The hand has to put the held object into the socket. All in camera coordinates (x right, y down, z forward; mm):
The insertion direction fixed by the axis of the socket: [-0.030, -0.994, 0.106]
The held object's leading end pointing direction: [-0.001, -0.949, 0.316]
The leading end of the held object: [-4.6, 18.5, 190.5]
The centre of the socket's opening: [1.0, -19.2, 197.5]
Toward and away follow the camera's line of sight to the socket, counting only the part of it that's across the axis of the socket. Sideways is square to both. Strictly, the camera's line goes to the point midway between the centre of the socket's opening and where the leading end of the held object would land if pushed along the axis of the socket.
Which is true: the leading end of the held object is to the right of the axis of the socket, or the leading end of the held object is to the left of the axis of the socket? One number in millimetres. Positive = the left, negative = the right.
6.8

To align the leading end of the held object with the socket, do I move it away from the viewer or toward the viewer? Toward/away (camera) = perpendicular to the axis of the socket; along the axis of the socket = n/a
Away

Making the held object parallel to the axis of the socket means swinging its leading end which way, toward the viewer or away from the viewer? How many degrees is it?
12 degrees toward

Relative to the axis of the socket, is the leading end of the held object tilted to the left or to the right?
Right
